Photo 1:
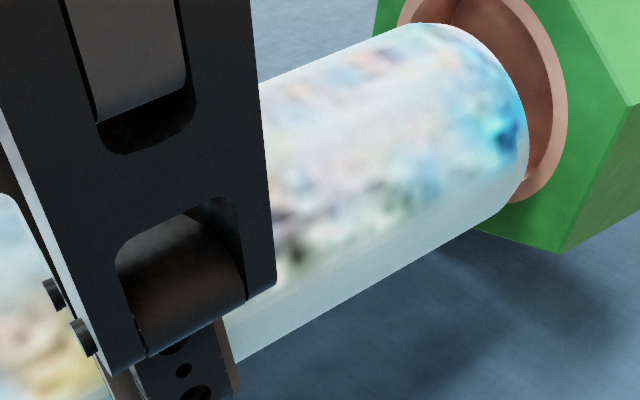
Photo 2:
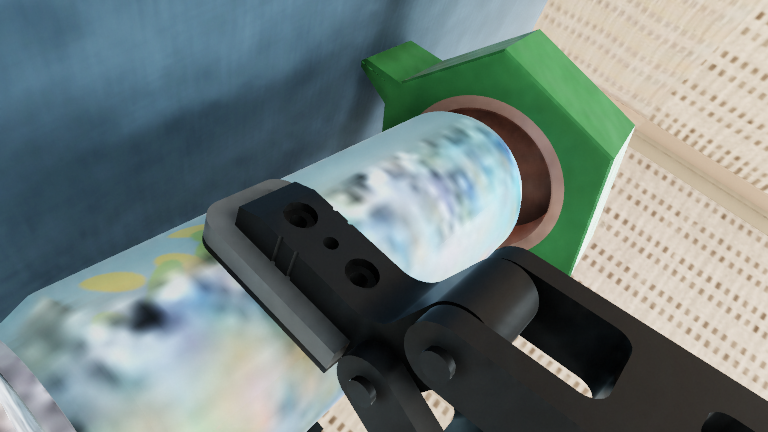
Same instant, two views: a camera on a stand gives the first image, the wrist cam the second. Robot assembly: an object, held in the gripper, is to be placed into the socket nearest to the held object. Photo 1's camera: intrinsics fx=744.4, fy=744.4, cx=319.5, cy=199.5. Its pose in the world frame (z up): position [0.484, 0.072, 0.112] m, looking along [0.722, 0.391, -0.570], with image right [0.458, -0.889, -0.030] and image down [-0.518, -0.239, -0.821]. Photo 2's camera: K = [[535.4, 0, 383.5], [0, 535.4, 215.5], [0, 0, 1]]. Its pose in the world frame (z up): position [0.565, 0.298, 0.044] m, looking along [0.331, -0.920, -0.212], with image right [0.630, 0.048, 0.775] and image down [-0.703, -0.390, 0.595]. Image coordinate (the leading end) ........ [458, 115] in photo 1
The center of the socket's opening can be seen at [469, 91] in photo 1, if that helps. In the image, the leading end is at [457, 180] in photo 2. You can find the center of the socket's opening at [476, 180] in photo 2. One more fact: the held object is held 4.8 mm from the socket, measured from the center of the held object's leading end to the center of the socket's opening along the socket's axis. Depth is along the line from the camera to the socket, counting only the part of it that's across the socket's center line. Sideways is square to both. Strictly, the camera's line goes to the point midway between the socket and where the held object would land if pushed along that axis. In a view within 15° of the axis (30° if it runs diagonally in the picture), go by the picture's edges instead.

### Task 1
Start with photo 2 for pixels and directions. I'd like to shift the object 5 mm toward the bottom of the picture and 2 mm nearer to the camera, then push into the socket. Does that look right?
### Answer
Not yet. Swing the object's rear end 5° toward the bottom of the picture, pivoting on its leading end. Then make that move, and push it straight in.
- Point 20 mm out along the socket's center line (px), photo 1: [413, 112]
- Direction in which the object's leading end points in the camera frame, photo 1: [0.82, -0.41, 0.40]
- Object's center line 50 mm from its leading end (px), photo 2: [376, 235]
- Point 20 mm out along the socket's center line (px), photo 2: [452, 203]
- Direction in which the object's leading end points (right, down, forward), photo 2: [0.59, -0.38, 0.71]
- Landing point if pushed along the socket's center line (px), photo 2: [463, 175]
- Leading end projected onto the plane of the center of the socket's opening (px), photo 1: [471, 110]

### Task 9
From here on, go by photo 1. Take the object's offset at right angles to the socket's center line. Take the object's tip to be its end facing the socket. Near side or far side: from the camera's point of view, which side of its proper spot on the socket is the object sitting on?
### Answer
Far side

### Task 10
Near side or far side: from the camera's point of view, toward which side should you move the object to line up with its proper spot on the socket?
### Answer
Near side

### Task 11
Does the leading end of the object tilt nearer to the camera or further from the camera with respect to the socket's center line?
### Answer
Nearer

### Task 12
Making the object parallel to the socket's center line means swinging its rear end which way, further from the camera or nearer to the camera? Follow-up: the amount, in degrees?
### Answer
Nearer, 3°
